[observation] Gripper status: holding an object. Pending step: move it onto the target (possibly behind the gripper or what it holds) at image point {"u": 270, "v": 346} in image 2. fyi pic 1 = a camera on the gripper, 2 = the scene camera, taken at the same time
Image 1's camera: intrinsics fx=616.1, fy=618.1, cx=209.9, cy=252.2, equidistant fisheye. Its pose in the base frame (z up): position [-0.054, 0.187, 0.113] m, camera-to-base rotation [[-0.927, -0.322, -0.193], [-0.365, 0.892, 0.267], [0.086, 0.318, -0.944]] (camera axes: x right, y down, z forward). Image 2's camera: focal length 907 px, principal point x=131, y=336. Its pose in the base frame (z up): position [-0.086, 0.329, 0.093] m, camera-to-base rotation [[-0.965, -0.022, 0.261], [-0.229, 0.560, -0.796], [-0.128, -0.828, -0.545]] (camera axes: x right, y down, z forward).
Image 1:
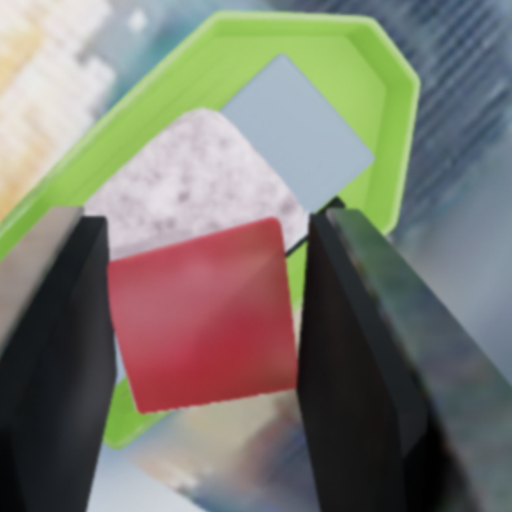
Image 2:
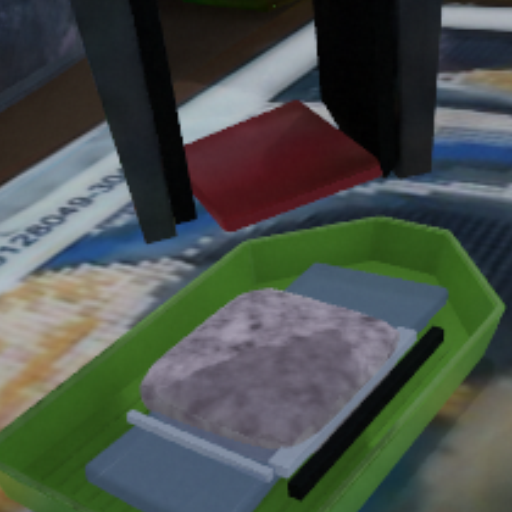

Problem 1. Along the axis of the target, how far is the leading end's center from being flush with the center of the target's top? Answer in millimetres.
30.6 mm

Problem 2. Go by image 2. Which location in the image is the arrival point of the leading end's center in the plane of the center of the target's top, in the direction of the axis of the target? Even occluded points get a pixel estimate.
x=276, y=353

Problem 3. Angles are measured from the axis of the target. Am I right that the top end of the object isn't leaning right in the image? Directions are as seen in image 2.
Yes

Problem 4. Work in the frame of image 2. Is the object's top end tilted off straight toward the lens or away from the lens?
Toward the lens, 5 degrees.

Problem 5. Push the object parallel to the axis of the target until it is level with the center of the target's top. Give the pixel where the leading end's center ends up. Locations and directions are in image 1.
x=189, y=244

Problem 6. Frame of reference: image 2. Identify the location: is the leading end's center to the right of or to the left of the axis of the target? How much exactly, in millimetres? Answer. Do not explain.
0.8 mm right

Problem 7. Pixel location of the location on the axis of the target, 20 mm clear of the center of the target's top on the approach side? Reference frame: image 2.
x=264, y=231

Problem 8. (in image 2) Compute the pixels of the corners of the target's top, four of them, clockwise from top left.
x=134, y=373, x=253, y=277, x=404, y=320, x=291, y=435

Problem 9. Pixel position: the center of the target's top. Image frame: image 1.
x=188, y=232

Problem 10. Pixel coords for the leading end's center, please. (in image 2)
x=266, y=168

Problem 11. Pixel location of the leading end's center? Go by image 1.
x=203, y=318

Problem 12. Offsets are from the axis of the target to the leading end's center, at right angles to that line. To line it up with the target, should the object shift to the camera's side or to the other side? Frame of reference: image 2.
the other side

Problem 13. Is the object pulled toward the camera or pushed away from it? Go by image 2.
pulled

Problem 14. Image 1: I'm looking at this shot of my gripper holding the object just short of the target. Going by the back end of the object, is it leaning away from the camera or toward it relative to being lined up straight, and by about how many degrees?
Away from the camera, 3°

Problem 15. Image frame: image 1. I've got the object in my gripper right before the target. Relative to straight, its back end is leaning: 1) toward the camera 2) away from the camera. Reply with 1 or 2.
2
